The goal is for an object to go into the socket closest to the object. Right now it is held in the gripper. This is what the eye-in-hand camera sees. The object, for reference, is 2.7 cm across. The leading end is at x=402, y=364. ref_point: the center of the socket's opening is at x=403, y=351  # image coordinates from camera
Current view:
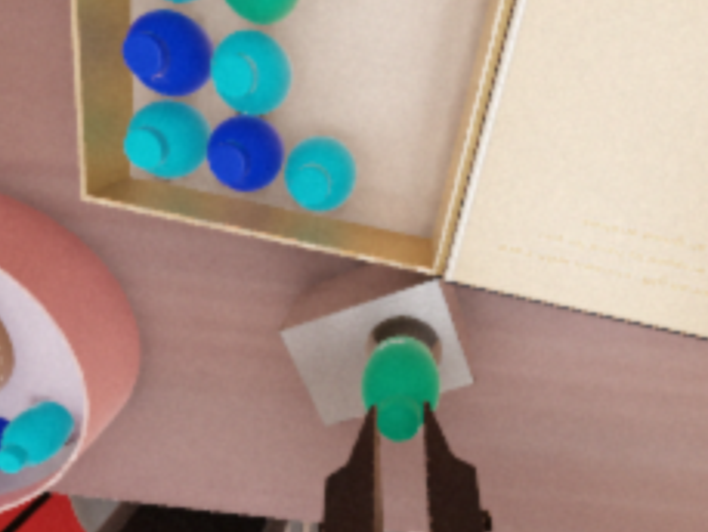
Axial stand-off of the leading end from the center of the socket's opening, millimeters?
Hard to tell from this far: roughly 5 to 29 mm. A closer look would settle it.
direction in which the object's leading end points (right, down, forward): [0.06, -0.47, 0.88]
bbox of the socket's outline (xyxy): [365, 315, 442, 385]
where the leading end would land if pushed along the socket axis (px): x=404, y=342
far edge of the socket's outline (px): x=399, y=385
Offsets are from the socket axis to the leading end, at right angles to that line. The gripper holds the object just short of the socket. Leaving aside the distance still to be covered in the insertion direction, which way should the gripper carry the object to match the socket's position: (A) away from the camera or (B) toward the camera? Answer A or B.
A
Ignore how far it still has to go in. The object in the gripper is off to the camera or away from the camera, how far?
To the camera, 4.1 mm.
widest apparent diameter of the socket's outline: 77 px
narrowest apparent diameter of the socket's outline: 69 px
